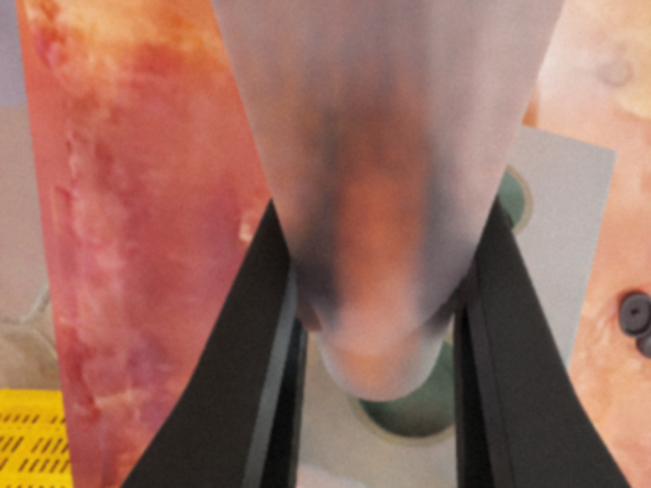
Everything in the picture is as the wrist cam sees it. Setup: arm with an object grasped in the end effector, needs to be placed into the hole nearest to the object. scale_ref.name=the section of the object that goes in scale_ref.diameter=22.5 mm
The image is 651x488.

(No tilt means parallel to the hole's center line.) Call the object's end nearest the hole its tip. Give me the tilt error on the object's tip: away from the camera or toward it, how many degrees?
Away from the camera, 11°
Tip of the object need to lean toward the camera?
Yes
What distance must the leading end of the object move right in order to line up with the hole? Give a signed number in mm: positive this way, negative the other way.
+7.9
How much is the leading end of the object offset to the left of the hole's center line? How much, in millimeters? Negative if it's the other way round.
+7.9
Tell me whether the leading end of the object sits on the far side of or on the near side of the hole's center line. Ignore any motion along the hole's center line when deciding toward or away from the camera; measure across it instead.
Near side
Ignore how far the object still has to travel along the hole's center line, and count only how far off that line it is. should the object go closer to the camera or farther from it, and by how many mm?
farther from the camera, 3.2 mm
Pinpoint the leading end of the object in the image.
[379, 342]
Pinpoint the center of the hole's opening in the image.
[412, 381]
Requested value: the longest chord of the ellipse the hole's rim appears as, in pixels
115
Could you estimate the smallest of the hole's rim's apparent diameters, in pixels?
107
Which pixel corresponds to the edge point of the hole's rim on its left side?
[356, 373]
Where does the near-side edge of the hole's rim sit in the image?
[405, 437]
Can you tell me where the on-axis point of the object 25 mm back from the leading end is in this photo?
[380, 303]
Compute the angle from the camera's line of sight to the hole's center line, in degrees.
22
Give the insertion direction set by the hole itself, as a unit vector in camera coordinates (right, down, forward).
[-0.05, 0.49, 0.87]
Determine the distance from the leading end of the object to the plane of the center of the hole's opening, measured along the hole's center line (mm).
24.8
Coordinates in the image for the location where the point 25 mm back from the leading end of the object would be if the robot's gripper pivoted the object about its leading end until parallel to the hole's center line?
[385, 276]
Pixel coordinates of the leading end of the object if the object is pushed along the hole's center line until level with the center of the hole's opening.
[375, 390]
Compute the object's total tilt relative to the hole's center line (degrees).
11
